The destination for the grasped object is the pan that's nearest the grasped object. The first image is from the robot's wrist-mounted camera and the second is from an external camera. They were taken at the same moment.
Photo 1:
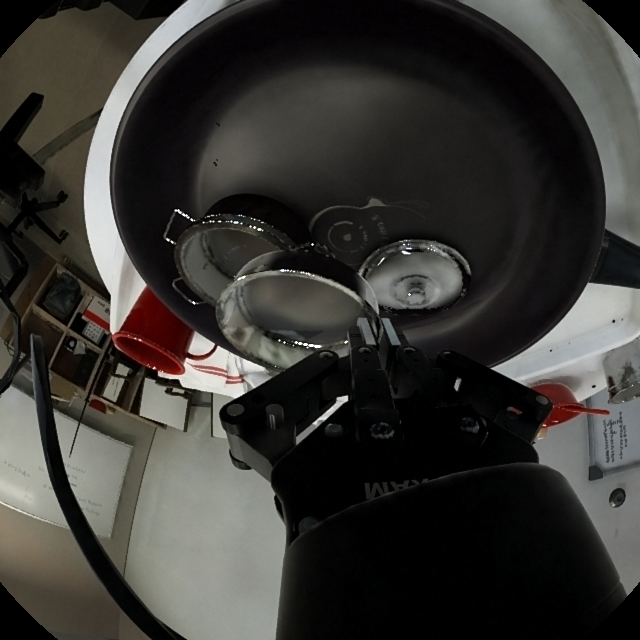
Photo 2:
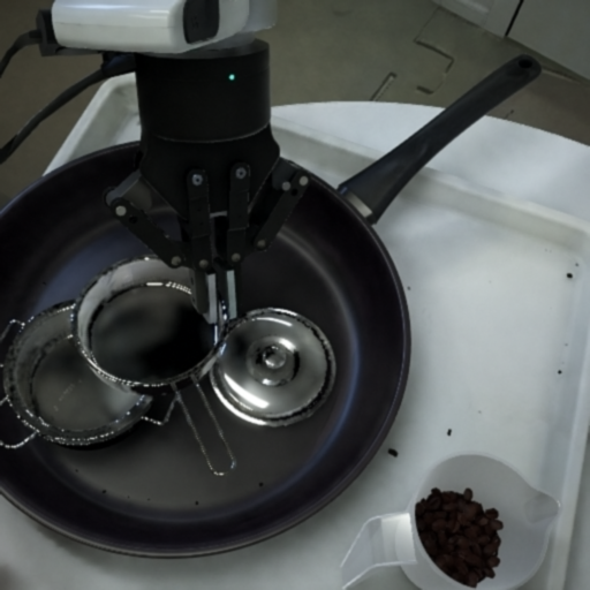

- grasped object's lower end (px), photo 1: (304, 304)
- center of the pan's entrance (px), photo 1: (343, 291)
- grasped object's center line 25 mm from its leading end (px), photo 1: (296, 337)
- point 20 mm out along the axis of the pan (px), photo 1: (339, 318)
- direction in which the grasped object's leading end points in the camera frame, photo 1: [0.14, -0.77, 0.63]
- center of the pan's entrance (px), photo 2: (182, 317)
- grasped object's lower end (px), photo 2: (153, 336)
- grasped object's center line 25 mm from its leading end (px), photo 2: (151, 316)
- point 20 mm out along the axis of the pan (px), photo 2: (182, 303)
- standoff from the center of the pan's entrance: 0.60 cm
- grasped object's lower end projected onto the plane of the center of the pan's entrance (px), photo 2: (154, 340)
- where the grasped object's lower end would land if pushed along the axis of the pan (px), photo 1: (306, 297)

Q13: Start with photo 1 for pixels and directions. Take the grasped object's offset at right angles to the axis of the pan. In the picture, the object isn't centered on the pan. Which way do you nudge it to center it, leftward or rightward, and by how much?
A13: Rightward, 21.5 mm

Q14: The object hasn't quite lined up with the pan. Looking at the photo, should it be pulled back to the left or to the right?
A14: It should be pulled back to the right.

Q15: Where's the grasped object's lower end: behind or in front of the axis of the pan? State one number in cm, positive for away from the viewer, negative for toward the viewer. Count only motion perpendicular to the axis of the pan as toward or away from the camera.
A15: 1.29

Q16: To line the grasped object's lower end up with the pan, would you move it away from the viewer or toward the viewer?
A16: toward

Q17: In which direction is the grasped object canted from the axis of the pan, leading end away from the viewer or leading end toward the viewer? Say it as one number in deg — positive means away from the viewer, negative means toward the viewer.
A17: 6

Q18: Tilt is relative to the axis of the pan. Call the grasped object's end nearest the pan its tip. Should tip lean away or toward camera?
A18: toward
